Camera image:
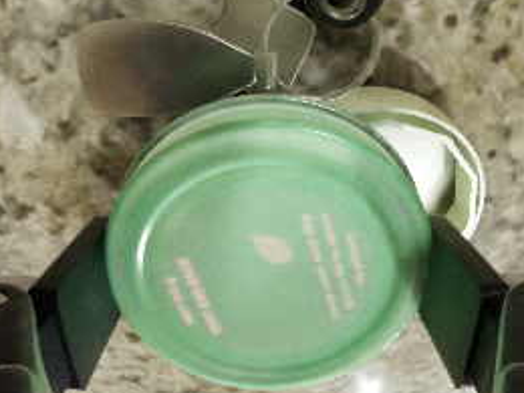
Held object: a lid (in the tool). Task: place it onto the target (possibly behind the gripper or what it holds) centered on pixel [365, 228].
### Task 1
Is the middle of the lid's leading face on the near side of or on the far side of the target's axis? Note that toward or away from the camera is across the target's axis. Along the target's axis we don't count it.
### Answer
Near side

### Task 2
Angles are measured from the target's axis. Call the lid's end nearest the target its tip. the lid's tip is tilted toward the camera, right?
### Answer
no

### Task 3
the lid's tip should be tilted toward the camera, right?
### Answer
yes
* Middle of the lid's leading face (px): (268, 247)
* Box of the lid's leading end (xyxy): [115, 93, 421, 356]
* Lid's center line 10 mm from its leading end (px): (268, 272)
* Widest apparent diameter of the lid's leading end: 307 px
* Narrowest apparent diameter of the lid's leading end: 262 px
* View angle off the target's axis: 44.4°
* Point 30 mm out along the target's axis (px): (393, 322)
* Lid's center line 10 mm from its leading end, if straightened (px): (270, 280)
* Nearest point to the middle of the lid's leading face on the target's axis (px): (372, 251)
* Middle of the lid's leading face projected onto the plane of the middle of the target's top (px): (267, 223)
